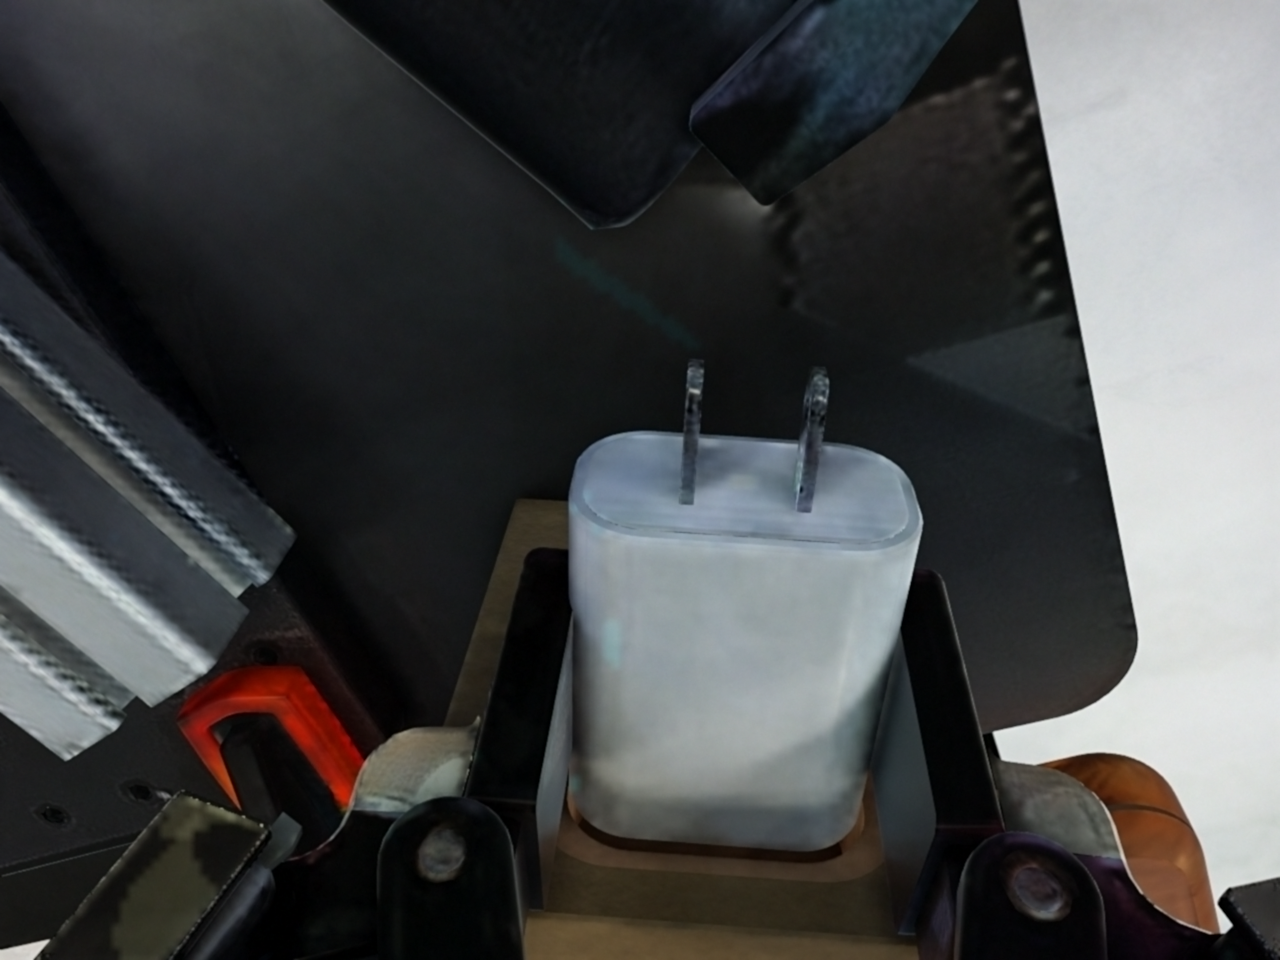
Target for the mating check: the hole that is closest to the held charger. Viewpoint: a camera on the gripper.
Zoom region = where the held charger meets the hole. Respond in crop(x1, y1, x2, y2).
crop(220, 180, 1000, 960)
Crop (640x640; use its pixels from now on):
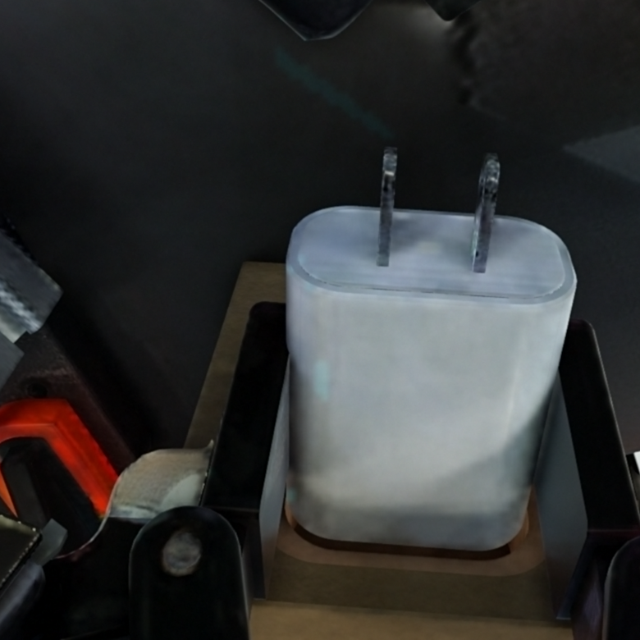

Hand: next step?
It's lined up and straight, so guide it straight in.

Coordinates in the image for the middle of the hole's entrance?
[406, 495]

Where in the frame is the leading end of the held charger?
[404, 490]

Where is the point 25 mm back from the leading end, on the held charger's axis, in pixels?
[416, 375]

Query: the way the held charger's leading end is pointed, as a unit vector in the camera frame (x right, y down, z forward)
[-0.04, 0.85, 0.53]

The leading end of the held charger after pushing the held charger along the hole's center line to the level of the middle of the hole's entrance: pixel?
[404, 494]

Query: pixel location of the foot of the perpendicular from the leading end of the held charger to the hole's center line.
[406, 490]
